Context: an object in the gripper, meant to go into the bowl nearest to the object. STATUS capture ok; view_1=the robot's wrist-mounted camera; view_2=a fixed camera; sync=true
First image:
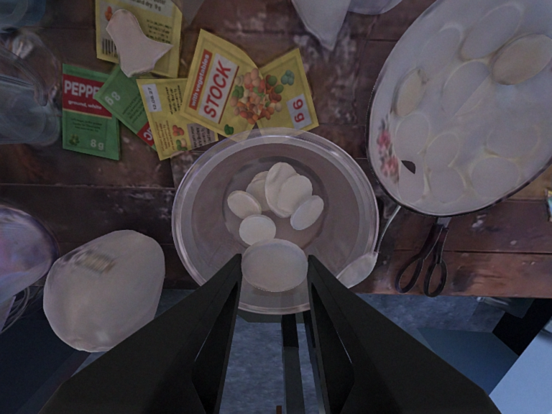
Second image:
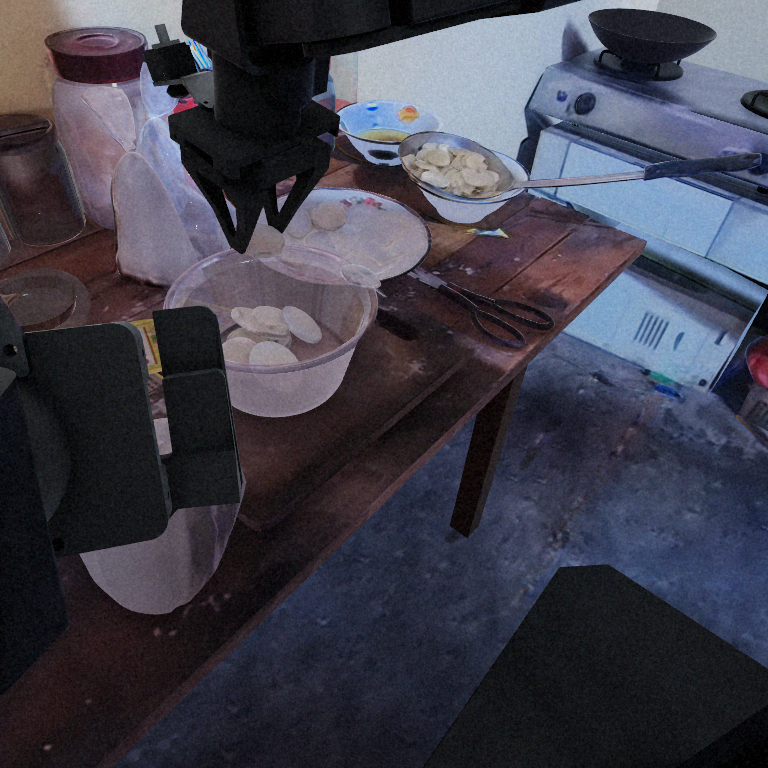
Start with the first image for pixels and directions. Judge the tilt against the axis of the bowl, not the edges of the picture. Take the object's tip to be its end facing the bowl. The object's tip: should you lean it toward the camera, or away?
away

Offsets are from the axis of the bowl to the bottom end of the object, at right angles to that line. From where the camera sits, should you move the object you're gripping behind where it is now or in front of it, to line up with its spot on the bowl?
Behind
